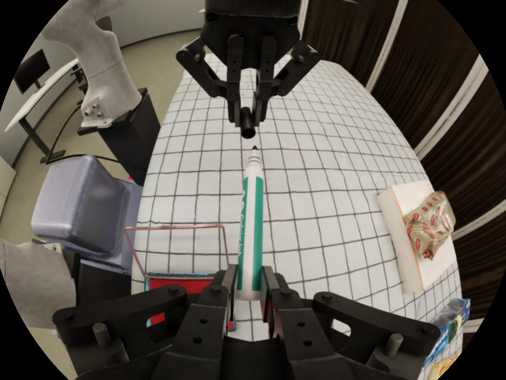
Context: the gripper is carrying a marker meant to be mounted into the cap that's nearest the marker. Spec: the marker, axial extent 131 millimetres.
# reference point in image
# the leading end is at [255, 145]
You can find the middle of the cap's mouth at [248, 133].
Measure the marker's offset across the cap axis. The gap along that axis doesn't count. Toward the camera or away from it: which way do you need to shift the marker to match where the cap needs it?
Away
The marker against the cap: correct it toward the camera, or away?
away
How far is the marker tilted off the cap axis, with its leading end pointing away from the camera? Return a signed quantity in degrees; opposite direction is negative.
1
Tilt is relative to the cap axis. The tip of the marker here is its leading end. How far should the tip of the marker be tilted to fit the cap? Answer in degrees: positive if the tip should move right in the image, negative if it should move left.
-8°
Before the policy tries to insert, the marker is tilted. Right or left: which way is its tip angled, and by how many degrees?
Right, 8 degrees
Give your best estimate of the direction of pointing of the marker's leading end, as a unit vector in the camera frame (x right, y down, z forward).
[0.04, -0.86, 0.51]
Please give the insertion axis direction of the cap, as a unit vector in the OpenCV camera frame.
[-0.11, -0.86, 0.50]
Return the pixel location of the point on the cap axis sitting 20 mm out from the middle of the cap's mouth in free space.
[250, 147]
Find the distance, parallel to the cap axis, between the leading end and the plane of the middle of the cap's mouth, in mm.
25.9 mm
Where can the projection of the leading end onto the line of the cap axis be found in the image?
[250, 151]
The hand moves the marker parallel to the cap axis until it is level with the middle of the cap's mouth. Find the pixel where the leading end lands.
[252, 128]
